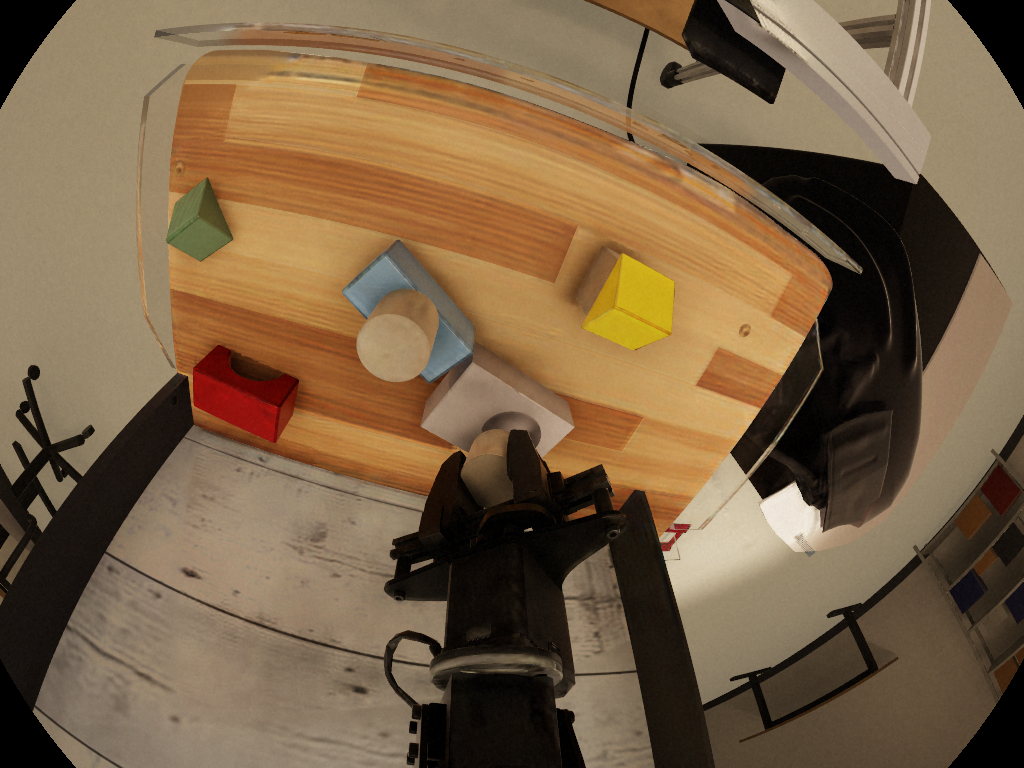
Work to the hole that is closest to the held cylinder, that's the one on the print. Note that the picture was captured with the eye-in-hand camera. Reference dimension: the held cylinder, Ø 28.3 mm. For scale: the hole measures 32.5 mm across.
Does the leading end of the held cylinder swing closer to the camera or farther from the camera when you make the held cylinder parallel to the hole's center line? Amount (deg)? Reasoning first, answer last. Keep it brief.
If it were straight, the held cylinder would be seen about 42° from end-on
It's seen about 26° from end-on
Its tail end leans 42 - 26 = 16° closer to the camera, so its leading end points farther from the camera
Answer: 16° closer
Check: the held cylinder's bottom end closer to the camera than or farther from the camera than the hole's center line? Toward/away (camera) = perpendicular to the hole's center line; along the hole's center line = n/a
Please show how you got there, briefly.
Leading end at [498, 454], hole at [510, 436]
Gap along the axis ≈ 12.0 mm
Pushed straight in, it lands at [497, 439]
Its miss has a component of 2.5 px farther from the camera
Scale that way ≈ 1.44 px/mm
Offset = 2.5 / 1.44 = 1.7 mm
Answer: Farther
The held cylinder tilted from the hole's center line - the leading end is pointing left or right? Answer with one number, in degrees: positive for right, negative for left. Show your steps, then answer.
Leading end at [498, 454]
20 mm back along its center line: [493, 472]
If it were straight, that would be at [498, 482]
The difference has a component of 4.8 px left
At about 2.13 px/mm, that's 4.8 / 2.13 = 2.3 mm
Its tail end leans asin(2.3 / 20) = 7° that way, so its leading end points right
Answer: 7
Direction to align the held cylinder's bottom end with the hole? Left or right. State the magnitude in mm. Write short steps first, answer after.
Leading end at [498, 454], hole at [510, 436]
Gap along the axis ≈ 12.0 mm
Pushed straight in, it lands at [497, 439]
Its miss has a component of 13.1 px left
Scale that way ≈ 1.88 px/mm
Offset = 13.1 / 1.88 = 7.0 mm
Answer: 7.0 mm right
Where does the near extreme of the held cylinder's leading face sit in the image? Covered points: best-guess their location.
[497, 428]
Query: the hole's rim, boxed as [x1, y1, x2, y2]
[480, 411, 541, 458]
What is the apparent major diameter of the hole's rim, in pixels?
61
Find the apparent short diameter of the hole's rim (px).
47
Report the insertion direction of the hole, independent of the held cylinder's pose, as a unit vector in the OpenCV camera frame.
[-0.04, -0.53, 0.85]
